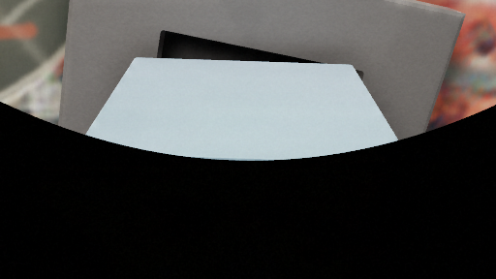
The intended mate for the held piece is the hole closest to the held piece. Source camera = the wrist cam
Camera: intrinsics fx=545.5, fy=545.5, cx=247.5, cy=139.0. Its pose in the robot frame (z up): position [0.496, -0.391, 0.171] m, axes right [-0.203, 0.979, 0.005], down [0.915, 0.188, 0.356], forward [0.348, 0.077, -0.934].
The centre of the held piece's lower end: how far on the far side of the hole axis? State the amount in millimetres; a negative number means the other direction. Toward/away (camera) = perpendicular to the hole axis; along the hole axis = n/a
1
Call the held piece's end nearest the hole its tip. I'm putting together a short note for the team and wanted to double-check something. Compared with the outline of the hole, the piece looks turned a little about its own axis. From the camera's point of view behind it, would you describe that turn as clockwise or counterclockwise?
Counterclockwise
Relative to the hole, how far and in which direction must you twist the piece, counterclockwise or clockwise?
Twist it 10° clockwise.
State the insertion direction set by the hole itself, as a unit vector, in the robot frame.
[0.00, 0.00, -1.00]
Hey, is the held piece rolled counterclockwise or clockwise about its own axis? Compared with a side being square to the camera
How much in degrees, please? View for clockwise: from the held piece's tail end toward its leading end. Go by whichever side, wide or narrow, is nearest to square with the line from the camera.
1° clockwise
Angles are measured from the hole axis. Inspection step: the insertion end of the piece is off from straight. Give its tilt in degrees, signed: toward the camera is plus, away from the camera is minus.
4°
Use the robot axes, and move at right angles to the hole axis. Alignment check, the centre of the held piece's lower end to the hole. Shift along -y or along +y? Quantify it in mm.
1 mm +y
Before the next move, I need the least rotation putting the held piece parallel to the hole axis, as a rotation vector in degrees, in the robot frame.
[1, -4, 0]
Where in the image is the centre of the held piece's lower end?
(240, 159)
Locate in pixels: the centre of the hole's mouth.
(243, 147)
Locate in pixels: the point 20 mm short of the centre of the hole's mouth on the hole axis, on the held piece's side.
(242, 174)
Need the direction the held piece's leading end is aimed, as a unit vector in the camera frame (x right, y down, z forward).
[-0.01, -0.42, 0.91]
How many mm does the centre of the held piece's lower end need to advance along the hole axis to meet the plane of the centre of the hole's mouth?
8 mm
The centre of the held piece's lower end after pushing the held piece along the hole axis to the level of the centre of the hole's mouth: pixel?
(240, 149)
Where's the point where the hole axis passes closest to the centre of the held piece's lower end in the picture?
(242, 157)
